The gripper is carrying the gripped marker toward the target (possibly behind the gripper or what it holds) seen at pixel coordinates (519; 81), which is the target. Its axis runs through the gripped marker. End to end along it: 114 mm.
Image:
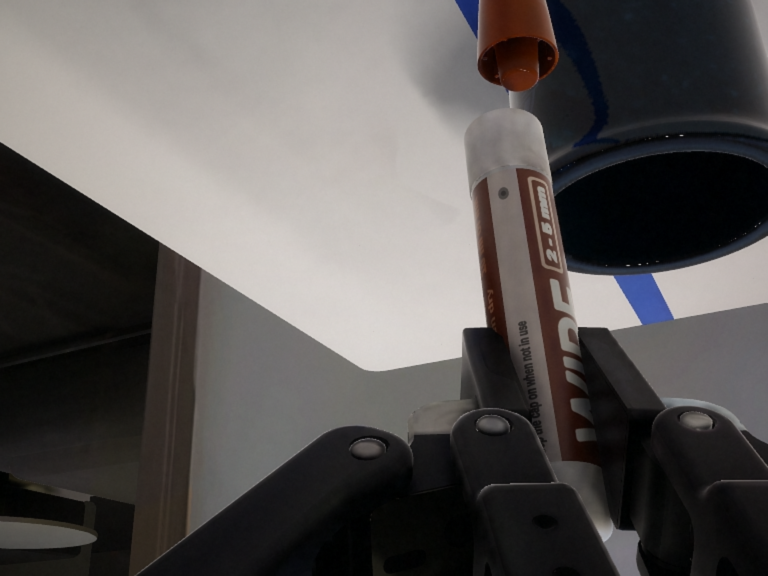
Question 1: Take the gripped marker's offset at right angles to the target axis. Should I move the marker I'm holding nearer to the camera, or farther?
I should move it nearer.
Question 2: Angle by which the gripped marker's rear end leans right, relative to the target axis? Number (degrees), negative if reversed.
+3
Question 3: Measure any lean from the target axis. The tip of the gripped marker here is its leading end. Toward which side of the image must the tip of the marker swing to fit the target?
Right
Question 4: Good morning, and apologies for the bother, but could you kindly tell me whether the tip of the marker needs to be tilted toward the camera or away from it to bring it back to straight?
Toward
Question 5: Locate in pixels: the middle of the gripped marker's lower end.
(502, 135)
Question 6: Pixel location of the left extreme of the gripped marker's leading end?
(463, 141)
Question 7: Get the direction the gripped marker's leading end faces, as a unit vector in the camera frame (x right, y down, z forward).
[-0.04, -0.84, 0.54]
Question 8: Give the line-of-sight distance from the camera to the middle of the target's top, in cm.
20.5 cm
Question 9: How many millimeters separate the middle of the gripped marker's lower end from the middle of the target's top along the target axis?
12.0 mm
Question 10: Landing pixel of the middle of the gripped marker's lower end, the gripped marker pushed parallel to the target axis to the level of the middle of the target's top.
(498, 92)
